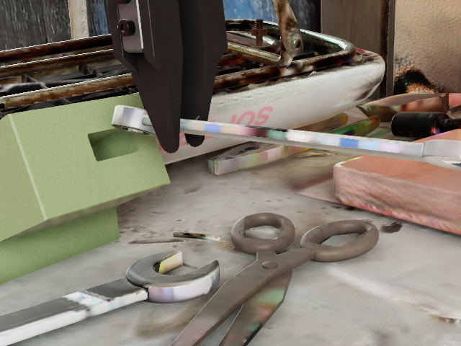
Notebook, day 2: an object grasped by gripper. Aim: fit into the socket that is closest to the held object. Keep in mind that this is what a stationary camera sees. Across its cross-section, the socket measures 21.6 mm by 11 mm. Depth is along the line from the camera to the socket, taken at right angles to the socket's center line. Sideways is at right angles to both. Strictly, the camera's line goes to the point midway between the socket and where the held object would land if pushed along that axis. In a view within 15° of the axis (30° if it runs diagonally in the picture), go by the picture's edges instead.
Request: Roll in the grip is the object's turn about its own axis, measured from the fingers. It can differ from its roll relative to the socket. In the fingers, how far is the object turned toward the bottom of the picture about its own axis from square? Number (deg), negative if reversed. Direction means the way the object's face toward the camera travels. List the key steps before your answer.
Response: Across its leading end, its midline runs from (118, 129) to (123, 109)
Square in the fingers, that would run from (122, 129) to (120, 109)
So it's rolled about 24° toward the top of the picture
Answer: -24
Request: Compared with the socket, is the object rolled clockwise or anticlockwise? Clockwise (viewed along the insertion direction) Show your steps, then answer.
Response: Across its leading end, its midline runs from (118, 129) to (123, 109)
Matched to the socket, that would run from (121, 129) to (120, 109)
So it's rolled about 22° clockwise
Answer: clockwise
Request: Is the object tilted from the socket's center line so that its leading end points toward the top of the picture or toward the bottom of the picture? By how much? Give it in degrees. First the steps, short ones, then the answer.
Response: Leading end at (121, 119)
50 mm back along its center line: (221, 130)
If it were straight, that would be at (207, 69)
The difference has a component of 60.2 px toward the bottom of the picture
At about 3.06 px/mm, that's 60.2 / 3.06 = 19.7 mm
Its rear end leans asin(19.7 / 50) = 23° that way, so its leading end points toward the top of the picture
Answer: up, 23 degrees
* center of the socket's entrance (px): (114, 142)
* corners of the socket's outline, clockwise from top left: (86, 134), (130, 125), (140, 151), (96, 161)
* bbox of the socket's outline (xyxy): [86, 125, 140, 161]
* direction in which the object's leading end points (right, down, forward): [-0.77, -0.12, 0.63]
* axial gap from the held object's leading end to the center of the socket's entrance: 8.1 mm
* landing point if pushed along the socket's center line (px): (109, 126)
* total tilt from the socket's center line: 24 degrees
